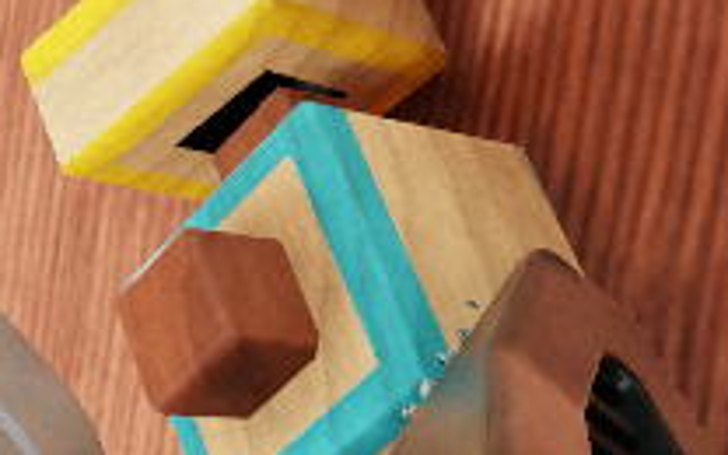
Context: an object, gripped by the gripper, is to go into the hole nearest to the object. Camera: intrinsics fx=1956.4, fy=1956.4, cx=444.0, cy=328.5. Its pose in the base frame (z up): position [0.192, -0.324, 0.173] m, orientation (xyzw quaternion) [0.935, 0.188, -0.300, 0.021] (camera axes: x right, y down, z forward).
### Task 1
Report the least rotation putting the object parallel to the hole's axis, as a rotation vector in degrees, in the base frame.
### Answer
[3, 3, -2]
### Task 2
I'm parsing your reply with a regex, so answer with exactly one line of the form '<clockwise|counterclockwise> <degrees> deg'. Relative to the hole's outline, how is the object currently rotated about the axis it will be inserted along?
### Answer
counterclockwise 7 deg
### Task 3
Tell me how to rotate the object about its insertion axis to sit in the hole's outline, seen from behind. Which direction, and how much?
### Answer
Clockwise, 7 degrees
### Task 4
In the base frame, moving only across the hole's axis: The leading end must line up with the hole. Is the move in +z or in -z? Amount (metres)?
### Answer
+z, 0.0008 m
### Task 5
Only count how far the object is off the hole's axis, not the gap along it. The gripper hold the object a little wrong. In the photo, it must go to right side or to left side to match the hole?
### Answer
Left side
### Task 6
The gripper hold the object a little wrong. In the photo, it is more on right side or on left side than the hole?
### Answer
Right side
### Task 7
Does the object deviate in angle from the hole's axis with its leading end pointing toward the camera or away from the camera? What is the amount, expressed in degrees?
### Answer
away, 5°
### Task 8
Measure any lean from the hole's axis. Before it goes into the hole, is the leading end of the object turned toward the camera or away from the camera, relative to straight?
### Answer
away
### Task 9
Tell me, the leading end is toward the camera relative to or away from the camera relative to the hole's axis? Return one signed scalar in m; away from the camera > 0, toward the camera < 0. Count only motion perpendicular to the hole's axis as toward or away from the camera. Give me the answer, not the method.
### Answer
-0.0002
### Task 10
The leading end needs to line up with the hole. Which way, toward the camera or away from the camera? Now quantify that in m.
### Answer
away, 0.0002 m
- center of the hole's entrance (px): (263, 119)
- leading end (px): (285, 125)
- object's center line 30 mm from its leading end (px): (387, 364)
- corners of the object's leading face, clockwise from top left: (275, 74), (370, 95), (294, 172), (199, 155)
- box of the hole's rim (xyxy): [173, 69, 351, 165]
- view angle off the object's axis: 58°
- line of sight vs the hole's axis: 62°
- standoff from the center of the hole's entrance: 0.0018 m
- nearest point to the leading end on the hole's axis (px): (269, 133)
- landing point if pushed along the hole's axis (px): (279, 111)
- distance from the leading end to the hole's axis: 0.0019 m
